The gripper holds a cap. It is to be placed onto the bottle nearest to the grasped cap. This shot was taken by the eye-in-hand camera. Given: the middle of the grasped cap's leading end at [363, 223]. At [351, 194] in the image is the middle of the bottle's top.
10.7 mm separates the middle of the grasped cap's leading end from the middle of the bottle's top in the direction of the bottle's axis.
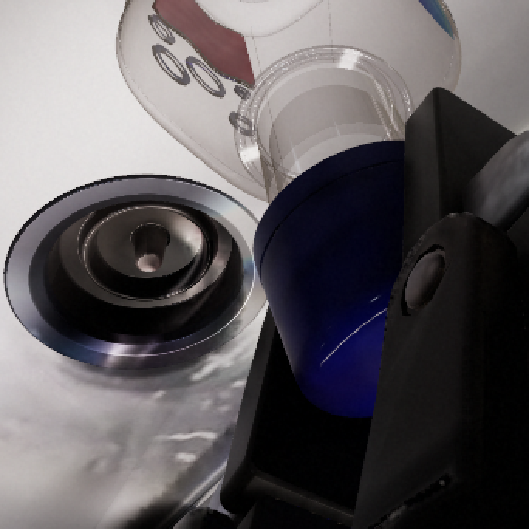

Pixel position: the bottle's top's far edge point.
[372, 252]
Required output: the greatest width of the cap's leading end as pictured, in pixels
225
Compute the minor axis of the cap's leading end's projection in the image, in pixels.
136
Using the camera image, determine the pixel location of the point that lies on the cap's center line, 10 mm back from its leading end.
[389, 278]
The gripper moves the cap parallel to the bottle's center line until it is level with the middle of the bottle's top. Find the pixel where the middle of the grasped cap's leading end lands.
[348, 182]
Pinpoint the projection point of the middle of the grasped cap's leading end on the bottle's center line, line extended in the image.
[366, 236]
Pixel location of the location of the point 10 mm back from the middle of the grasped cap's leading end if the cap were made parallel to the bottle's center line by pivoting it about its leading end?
[379, 269]
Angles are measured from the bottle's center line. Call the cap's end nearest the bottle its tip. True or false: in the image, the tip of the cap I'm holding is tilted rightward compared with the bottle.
False
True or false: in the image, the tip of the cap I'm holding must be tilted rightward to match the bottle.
True
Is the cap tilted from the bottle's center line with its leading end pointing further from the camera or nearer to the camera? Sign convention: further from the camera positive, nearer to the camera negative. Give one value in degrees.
-14
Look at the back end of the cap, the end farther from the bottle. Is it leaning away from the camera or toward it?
Away
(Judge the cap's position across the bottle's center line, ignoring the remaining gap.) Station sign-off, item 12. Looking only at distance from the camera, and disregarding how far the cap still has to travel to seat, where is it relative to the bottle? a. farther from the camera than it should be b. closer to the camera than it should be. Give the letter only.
b
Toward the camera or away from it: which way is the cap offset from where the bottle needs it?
Toward
